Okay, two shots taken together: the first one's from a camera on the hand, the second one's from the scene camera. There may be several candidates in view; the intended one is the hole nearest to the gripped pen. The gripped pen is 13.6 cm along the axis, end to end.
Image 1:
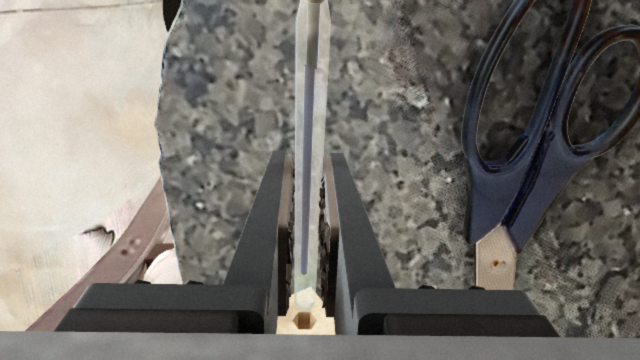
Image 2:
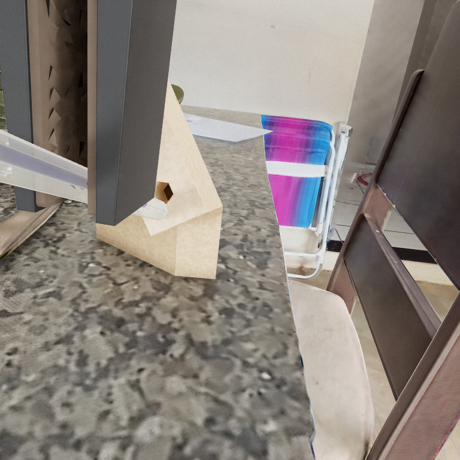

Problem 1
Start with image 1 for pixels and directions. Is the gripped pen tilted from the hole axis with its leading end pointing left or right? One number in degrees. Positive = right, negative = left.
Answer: 1
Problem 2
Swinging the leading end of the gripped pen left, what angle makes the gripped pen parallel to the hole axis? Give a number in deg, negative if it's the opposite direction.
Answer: 1
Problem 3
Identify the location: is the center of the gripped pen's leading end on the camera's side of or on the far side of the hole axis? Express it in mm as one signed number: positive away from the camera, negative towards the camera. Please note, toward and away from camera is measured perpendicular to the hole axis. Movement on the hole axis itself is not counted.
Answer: 6.8
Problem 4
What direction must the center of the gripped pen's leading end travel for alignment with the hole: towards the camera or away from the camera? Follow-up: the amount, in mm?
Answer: 6.8 mm towards
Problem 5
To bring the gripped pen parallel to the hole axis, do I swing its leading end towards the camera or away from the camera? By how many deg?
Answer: 9° towards
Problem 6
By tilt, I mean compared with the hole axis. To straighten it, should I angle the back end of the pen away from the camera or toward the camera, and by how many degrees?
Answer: Away from the camera, 9 degrees
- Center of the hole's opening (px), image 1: (304, 320)
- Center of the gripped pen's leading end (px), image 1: (304, 302)
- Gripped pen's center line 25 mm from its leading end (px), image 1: (305, 263)
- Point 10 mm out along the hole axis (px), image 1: (305, 302)
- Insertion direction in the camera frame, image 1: [-0.05, 0.83, 0.56]
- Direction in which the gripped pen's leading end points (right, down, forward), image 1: [-0.04, 0.73, 0.68]
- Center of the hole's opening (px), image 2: (161, 192)
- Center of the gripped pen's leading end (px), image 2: (158, 210)
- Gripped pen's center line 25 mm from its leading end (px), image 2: (137, 203)
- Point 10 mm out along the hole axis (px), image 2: (153, 193)
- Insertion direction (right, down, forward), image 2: [0.13, -0.12, 0.99]
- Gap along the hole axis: 2.2 mm
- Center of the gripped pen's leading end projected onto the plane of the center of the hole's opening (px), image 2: (159, 210)
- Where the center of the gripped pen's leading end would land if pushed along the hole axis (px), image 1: (304, 306)
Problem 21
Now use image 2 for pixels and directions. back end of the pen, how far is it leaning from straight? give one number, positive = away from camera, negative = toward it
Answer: -4°
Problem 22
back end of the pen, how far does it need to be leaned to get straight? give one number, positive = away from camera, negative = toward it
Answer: +4°
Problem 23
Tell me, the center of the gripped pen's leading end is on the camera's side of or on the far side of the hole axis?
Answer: Far side
